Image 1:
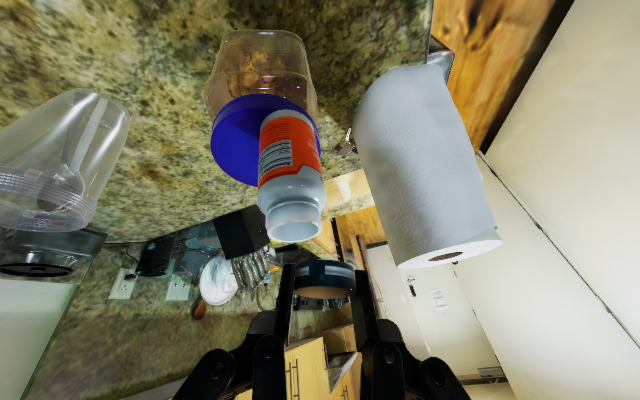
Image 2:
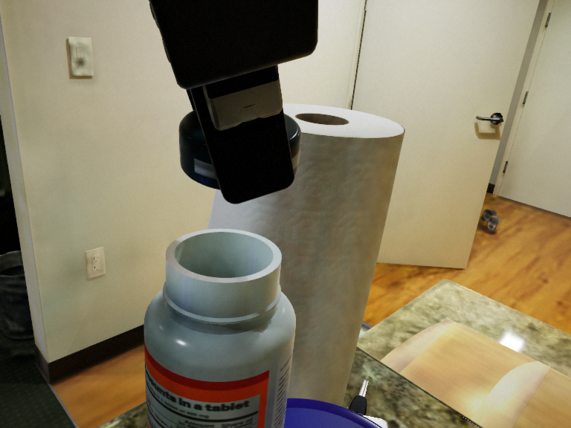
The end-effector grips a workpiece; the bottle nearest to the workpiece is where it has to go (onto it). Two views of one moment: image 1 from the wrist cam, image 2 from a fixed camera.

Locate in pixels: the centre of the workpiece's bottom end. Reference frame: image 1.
(324, 269)
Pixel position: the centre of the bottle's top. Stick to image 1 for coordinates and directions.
(295, 232)
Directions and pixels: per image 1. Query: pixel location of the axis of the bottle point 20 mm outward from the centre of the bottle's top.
(298, 262)
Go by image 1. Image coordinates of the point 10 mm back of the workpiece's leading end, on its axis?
(323, 286)
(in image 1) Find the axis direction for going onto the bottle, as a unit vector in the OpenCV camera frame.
[-0.14, -0.84, 0.53]
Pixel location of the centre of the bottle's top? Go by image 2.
(224, 252)
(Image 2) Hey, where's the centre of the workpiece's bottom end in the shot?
(240, 162)
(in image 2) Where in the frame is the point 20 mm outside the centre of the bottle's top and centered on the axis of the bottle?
(227, 193)
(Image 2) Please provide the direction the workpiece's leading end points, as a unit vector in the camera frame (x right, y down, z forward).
[-0.09, 0.83, 0.55]
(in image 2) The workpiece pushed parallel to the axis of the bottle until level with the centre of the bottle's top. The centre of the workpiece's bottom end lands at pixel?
(236, 229)
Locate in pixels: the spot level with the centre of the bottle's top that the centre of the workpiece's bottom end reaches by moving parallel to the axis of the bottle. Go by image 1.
(319, 234)
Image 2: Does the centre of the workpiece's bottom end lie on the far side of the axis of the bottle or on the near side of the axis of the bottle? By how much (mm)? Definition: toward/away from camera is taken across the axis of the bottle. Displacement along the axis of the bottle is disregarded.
18.0 mm to the far side
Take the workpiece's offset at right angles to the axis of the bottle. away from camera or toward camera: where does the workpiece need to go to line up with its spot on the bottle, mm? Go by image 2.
toward camera, 18.0 mm
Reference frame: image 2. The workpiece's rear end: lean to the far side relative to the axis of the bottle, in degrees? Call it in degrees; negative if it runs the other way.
-11
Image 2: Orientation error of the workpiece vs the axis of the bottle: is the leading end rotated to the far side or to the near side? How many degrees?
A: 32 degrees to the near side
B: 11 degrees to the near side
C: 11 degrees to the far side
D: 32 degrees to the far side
C
